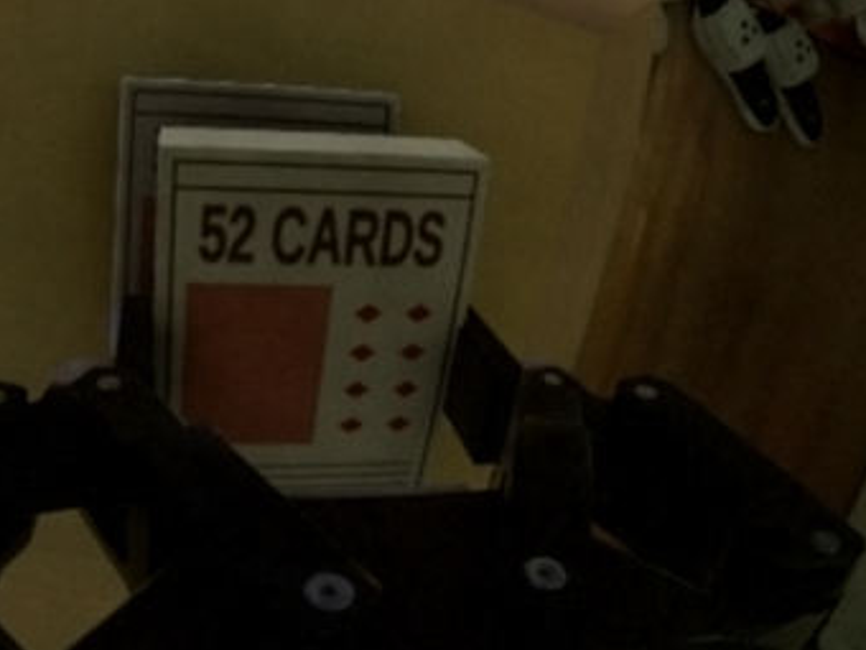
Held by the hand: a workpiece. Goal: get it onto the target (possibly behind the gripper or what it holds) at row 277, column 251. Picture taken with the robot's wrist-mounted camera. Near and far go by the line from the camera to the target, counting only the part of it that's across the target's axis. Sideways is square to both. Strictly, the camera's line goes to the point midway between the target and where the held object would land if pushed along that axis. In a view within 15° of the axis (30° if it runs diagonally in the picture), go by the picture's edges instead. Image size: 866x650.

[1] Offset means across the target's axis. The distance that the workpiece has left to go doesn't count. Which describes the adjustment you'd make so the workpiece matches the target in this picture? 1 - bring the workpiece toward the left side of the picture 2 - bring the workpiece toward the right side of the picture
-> 1

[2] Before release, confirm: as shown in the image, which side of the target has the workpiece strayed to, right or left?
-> Right

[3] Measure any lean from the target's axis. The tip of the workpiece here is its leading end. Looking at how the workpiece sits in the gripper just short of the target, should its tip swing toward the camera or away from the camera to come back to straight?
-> Its tip should swing 8° away from the camera.

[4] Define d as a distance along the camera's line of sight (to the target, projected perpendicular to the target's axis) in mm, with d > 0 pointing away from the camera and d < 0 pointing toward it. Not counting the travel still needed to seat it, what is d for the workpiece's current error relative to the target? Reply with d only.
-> 12.8

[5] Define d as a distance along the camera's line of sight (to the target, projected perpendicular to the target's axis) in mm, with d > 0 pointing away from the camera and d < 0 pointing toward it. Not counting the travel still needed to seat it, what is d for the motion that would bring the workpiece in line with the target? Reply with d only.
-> -12.8
